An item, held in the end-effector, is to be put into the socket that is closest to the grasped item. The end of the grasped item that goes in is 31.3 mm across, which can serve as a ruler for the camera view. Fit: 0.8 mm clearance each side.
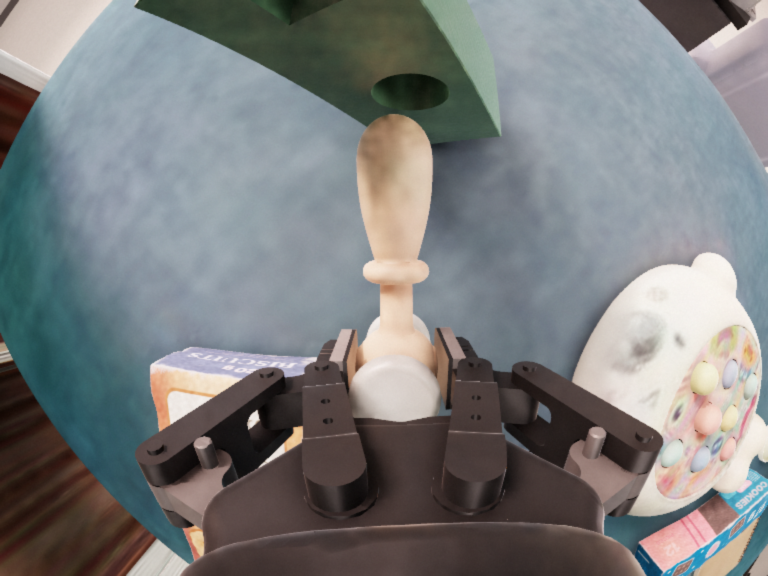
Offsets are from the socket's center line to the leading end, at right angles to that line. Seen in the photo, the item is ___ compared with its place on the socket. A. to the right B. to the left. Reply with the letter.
B
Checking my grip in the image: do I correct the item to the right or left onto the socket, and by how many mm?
Right, 7.1 mm
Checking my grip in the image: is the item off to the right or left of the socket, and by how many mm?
Left, 7.1 mm
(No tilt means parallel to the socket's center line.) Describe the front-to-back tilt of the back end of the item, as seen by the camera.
Leaning away from the camera
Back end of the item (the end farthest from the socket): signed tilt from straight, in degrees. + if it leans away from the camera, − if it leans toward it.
8°
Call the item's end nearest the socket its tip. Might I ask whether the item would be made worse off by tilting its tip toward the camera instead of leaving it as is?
Yes
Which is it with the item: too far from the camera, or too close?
Too far from the camera, 2.9 mm.
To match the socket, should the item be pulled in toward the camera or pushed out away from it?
Pulled in
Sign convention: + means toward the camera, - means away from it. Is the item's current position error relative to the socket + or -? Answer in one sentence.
The error is -.
